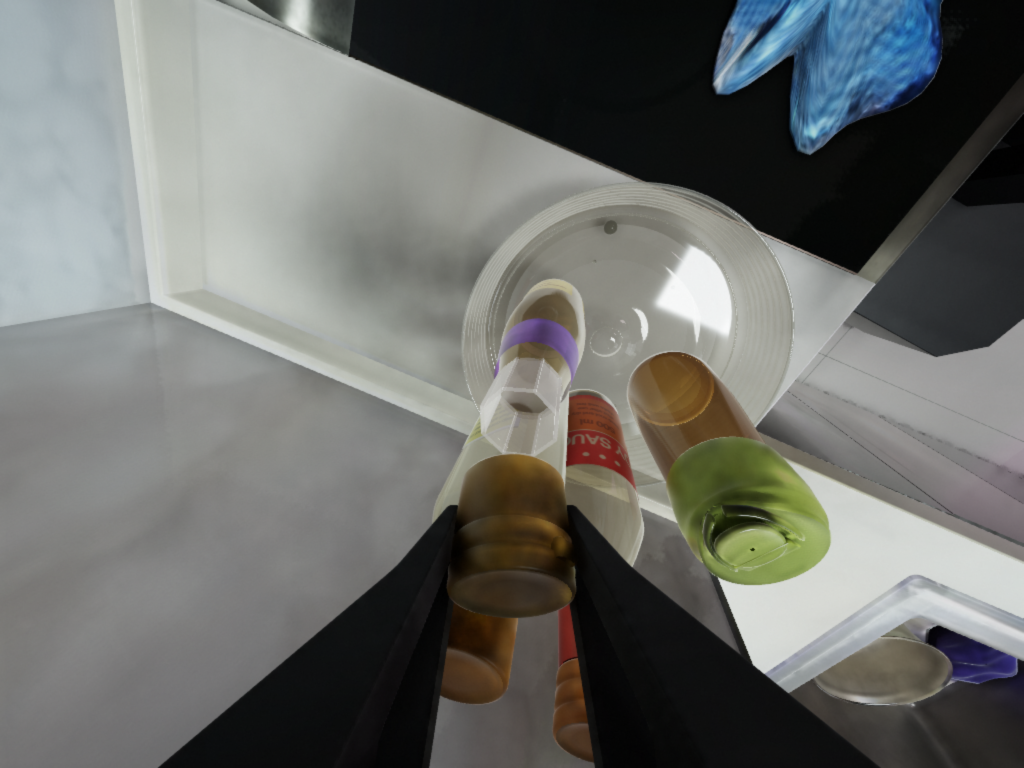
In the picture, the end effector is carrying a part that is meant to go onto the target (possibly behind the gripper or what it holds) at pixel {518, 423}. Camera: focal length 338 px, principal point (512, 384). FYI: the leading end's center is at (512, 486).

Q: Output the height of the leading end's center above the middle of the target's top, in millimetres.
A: 10.2

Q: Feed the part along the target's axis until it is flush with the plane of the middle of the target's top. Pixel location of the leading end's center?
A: (517, 467)

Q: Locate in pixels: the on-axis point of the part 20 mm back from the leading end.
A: (511, 545)

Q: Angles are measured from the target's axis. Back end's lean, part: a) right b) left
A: a

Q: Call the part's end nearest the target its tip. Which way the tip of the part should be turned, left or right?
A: It should be turned to the right.

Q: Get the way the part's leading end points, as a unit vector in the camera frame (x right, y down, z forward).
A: [0.01, -0.61, 0.79]

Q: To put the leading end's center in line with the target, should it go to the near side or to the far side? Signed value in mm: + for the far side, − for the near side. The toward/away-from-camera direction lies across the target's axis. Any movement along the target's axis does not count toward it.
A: -17.7

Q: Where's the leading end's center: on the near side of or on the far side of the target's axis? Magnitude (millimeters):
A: 17.7 mm to the far side

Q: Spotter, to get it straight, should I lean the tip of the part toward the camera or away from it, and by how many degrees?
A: Away from the camera, 12°

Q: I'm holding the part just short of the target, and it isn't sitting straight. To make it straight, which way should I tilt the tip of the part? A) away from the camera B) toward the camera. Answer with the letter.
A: A
